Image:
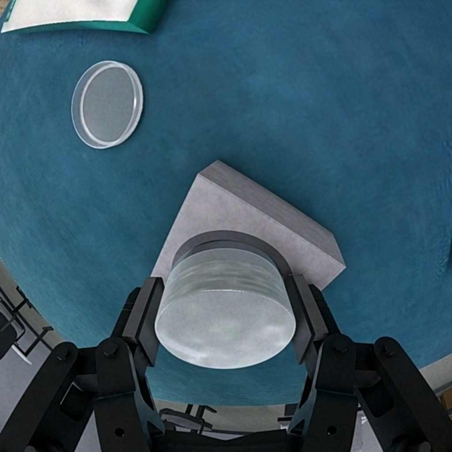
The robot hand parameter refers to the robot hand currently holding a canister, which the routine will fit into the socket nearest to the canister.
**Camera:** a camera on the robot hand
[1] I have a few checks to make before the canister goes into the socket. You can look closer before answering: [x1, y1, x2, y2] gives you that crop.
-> [150, 170, 350, 370]
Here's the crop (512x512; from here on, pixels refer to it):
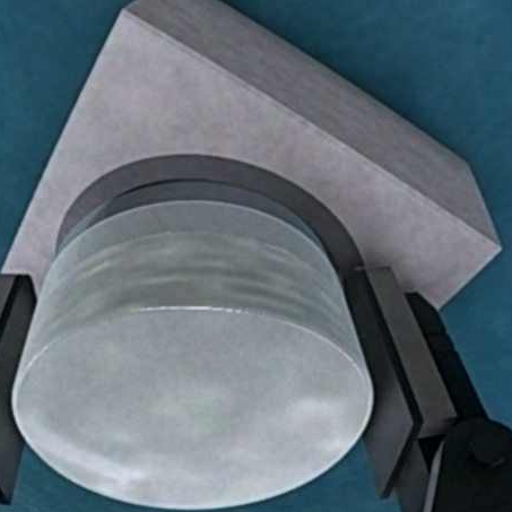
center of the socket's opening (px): (205,297)
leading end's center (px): (191,304)
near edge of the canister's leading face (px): (224,184)
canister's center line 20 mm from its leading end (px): (192,382)
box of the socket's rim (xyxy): [76, 178, 343, 384]
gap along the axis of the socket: 8 mm
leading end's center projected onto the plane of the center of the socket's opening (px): (199,279)
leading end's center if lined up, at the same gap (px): (197,321)

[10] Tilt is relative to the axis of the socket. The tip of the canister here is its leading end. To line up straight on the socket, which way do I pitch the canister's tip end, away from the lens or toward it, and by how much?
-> Toward the lens, 3°

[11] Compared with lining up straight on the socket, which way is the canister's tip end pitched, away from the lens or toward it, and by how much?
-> Away from the lens, 3°

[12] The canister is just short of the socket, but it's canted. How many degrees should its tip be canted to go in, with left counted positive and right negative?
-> -13°

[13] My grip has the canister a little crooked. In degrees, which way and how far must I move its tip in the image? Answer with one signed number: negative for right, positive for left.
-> -13°

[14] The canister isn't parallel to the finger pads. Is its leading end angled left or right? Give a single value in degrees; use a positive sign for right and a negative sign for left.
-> 0

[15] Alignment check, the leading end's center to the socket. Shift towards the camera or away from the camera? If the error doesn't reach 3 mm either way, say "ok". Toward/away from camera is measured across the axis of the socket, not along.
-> away

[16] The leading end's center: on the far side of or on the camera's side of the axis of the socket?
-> camera's side
